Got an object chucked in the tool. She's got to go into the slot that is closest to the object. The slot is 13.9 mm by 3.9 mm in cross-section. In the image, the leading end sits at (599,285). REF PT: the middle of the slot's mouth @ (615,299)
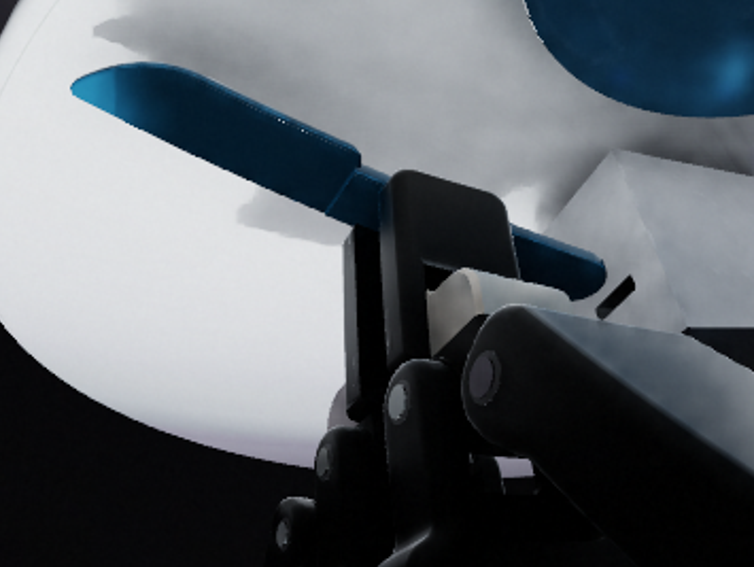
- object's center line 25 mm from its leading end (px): (491,248)
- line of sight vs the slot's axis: 51°
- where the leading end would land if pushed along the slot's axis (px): (637,288)

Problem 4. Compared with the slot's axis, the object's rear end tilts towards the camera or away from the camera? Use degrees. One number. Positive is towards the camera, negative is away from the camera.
-3

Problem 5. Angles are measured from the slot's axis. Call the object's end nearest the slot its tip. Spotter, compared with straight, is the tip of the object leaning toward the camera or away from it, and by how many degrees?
Toward the camera, 3°

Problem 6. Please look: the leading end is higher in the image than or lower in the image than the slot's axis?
higher

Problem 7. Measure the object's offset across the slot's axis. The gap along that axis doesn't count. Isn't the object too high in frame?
Yes

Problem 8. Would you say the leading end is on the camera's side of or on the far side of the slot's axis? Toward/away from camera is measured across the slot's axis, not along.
camera's side

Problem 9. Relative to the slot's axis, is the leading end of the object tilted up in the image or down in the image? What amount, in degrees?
11° down

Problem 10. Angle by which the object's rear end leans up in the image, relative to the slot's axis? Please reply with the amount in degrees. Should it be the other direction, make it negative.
+11
